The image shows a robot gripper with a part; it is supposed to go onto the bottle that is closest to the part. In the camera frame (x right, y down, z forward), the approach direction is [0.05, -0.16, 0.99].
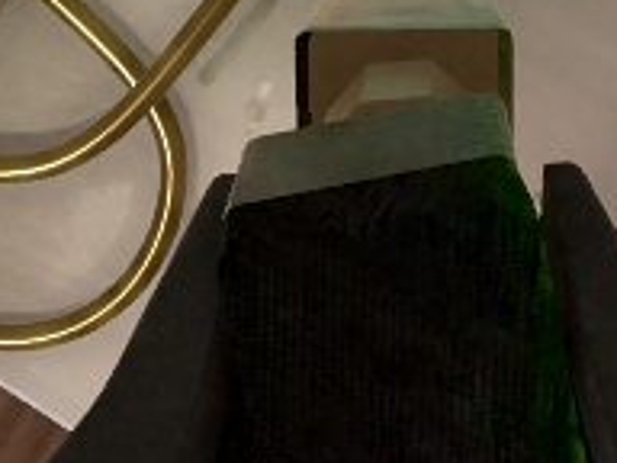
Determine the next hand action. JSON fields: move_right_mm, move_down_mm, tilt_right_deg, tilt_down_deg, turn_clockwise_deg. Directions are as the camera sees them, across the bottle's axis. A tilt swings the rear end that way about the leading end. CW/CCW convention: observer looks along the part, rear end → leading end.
{"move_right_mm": 0.2, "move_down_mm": 0.3, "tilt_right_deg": -1, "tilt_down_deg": 1, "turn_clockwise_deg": 0}
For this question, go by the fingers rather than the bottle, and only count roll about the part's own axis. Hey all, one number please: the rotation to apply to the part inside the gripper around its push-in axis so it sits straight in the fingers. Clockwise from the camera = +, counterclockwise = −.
9°
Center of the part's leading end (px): [399, 258]
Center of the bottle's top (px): [403, 183]
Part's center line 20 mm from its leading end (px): [401, 318]
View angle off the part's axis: 16°
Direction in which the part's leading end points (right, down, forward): [0.03, -0.15, 0.99]
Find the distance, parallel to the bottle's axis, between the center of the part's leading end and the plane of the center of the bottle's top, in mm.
Hard to tell when looking along the axis: about 16 to 36 mm. A side view would settle it.
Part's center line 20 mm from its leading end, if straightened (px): [397, 320]
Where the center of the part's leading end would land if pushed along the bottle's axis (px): [401, 181]
